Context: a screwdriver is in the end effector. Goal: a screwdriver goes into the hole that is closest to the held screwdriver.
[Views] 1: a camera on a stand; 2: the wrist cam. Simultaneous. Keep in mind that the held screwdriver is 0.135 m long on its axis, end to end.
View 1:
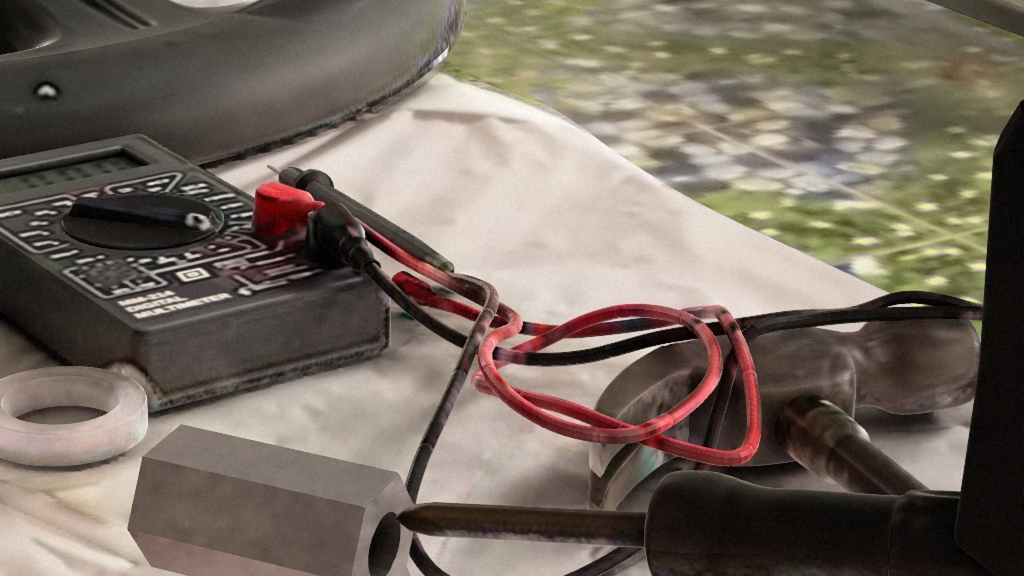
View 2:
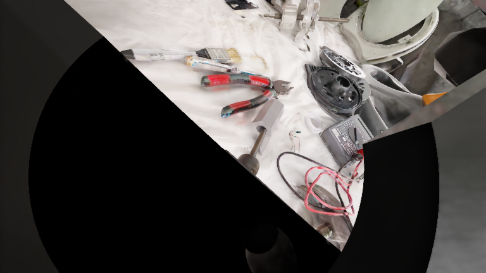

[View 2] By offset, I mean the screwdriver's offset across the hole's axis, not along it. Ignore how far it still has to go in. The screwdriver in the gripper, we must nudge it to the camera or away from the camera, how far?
Away from the camera, 4.6 mm.

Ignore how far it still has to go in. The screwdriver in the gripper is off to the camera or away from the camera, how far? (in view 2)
To the camera, 4.6 mm.

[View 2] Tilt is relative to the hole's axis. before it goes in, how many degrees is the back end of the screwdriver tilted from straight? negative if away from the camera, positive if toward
+9.3°

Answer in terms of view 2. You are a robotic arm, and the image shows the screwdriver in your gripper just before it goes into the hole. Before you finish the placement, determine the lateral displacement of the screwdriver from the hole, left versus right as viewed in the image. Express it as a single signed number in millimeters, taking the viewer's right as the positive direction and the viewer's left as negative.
+3.2 mm

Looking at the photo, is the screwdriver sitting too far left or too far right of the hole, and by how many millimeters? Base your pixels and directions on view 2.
Too far right, 3.2 mm
